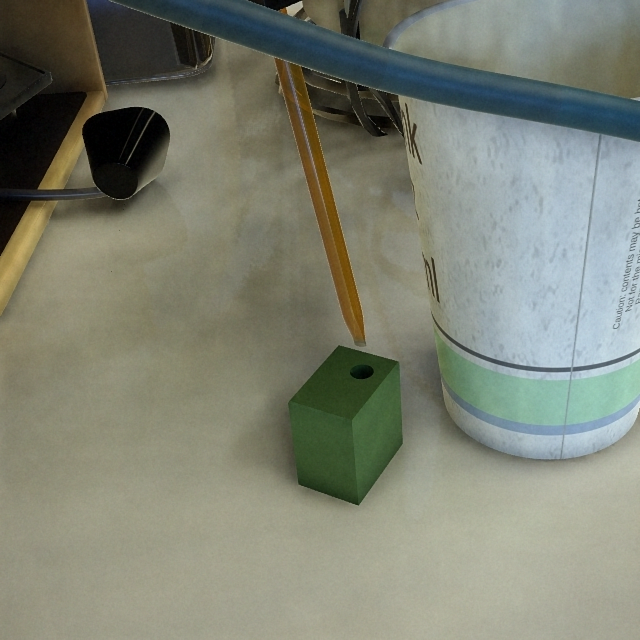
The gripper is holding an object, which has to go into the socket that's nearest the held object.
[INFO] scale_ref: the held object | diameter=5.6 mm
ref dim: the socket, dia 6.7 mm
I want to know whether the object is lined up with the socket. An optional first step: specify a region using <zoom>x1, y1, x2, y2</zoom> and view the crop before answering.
<zoom>270, 230, 430, 390</zoom>
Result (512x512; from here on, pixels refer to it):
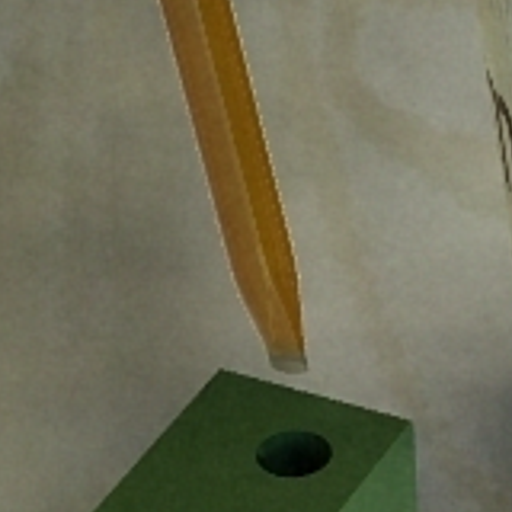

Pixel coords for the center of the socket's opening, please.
(293, 453)

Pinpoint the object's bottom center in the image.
(289, 367)

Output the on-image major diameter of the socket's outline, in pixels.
76 px

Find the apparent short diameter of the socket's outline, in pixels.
47 px

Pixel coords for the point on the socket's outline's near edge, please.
(295, 477)

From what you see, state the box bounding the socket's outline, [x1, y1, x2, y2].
[255, 430, 331, 477]

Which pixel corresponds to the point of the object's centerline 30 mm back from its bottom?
(211, 66)

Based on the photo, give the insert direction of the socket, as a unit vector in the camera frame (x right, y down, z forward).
[0.08, 0.82, 0.57]

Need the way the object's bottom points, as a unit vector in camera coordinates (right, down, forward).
[0.23, 0.82, 0.53]

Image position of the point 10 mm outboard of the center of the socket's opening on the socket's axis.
(287, 361)

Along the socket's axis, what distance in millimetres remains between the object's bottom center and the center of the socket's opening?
9.9 mm

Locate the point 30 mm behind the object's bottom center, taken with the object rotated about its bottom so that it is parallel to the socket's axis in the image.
(268, 65)

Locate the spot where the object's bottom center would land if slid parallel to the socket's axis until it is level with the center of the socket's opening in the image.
(295, 458)

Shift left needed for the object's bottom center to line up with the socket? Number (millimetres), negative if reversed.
0.2

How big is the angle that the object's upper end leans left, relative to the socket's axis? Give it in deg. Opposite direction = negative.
9

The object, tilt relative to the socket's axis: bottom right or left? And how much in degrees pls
right, 9°

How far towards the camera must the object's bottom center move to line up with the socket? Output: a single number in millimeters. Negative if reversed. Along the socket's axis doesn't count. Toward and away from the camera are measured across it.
-0.7
